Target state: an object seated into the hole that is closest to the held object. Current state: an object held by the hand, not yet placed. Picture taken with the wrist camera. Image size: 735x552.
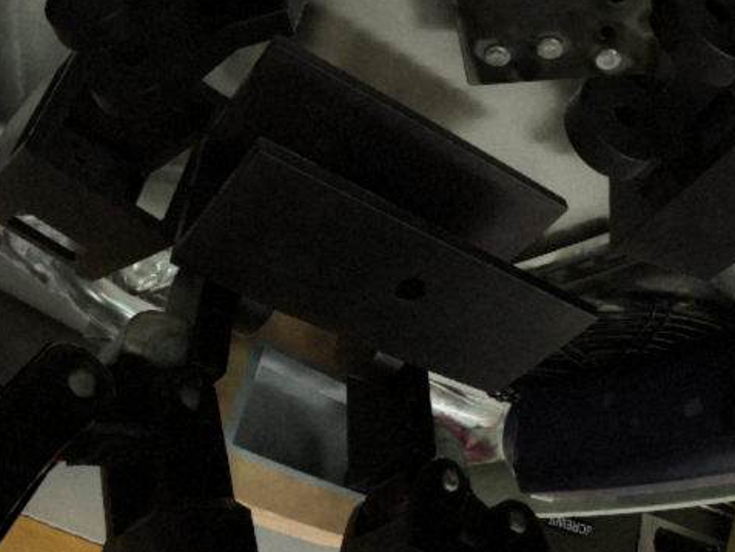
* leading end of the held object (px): (286, 333)
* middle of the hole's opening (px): (320, 425)
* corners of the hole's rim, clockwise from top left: (264, 344), (394, 407), (372, 498), (232, 444)
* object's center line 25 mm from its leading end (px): (351, 278)
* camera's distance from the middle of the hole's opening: 18.2 cm
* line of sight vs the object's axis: 44.2 deg
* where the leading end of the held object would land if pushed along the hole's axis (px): (264, 339)
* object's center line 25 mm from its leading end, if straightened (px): (358, 314)
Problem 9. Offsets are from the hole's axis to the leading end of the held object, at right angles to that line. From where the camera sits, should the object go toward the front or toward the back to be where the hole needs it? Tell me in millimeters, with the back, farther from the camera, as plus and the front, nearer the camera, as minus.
+12.3 mm
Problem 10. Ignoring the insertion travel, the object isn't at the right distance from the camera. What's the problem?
It's too close to the camera.
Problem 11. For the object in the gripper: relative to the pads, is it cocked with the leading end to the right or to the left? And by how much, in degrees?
1.3 deg right
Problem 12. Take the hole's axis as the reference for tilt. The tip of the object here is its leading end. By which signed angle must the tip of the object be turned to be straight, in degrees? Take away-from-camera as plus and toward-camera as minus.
+2.5°
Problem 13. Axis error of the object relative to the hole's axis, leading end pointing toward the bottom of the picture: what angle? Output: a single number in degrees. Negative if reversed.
18.4
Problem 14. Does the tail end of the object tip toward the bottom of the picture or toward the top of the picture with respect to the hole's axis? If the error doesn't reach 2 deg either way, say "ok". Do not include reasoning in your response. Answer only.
up
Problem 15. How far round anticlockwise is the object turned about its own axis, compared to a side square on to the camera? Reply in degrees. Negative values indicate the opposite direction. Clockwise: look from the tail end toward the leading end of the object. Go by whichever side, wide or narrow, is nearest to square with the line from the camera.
34.8
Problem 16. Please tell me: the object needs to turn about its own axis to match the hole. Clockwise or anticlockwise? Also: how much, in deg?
1.5 deg clockwise
